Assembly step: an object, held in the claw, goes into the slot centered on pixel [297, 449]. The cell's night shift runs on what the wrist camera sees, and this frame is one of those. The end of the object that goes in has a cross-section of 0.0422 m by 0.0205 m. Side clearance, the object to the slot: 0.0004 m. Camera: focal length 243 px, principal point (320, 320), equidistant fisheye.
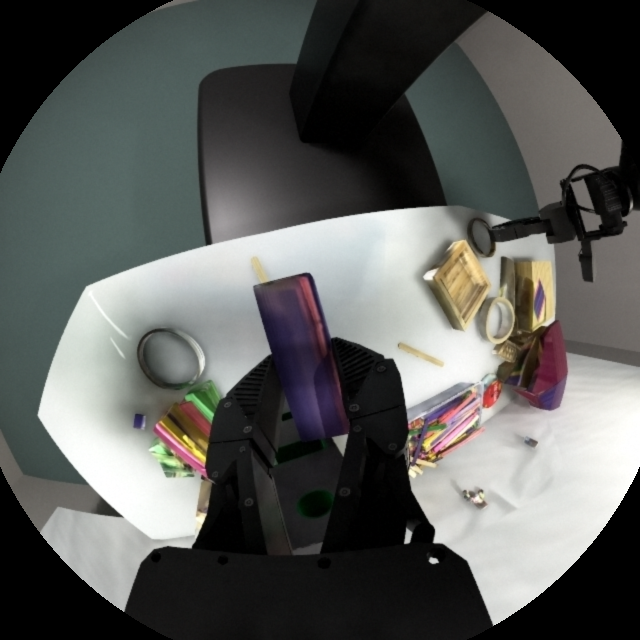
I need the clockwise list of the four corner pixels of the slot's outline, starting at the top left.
(271, 450), (318, 434), (325, 447), (273, 465)
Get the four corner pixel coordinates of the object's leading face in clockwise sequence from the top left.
(303, 428), (352, 418), (355, 433), (302, 443)
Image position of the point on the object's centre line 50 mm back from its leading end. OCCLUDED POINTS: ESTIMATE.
(312, 378)
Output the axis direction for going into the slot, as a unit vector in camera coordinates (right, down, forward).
[0.26, 0.95, 0.15]
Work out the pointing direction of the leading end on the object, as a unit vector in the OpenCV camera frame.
[0.24, 0.94, 0.24]
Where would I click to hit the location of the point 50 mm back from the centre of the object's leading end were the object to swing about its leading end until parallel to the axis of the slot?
(311, 376)
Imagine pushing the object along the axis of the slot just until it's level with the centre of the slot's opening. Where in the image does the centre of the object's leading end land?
(331, 440)
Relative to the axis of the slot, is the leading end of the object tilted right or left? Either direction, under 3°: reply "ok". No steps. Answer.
ok
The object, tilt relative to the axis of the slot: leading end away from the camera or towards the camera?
Away
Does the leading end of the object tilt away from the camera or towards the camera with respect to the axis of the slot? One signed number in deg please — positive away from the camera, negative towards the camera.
5
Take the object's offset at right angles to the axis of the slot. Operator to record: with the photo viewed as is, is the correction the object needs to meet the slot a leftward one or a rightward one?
Leftward
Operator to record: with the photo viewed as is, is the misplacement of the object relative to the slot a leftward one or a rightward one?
Rightward
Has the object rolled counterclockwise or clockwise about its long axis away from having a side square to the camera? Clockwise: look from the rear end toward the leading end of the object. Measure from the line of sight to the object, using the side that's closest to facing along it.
Clockwise
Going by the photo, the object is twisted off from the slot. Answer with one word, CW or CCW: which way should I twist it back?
CCW
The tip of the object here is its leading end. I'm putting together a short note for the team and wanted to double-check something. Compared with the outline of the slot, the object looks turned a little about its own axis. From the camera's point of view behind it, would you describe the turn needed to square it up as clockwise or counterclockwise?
Counterclockwise
